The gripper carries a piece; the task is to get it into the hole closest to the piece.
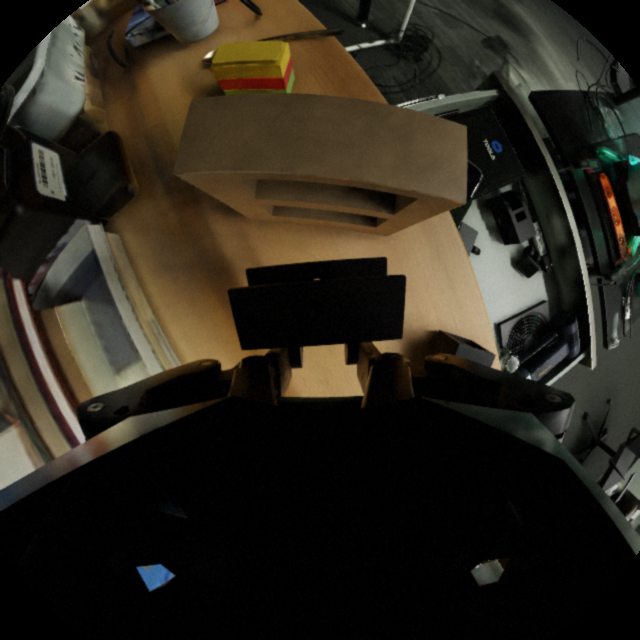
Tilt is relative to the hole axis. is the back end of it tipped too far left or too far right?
right
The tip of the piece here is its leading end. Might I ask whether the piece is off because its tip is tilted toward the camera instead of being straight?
Yes
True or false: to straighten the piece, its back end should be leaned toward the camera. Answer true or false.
true
